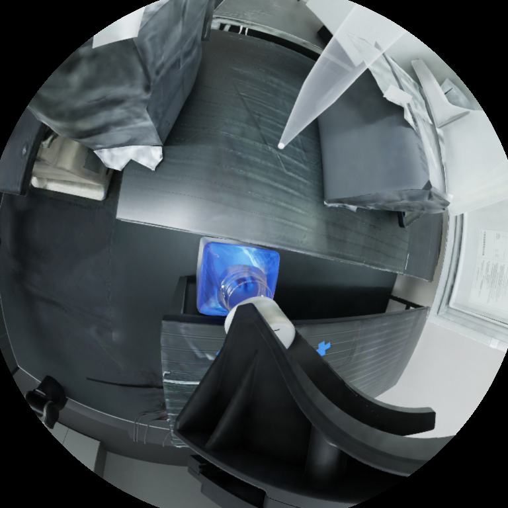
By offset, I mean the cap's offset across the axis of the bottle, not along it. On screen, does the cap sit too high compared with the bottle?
No
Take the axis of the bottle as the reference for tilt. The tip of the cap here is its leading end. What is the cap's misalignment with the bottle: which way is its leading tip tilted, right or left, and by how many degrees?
Left, 6 degrees
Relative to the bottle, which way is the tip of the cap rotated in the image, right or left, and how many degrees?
Left, 6 degrees
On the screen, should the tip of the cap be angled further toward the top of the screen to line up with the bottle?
No
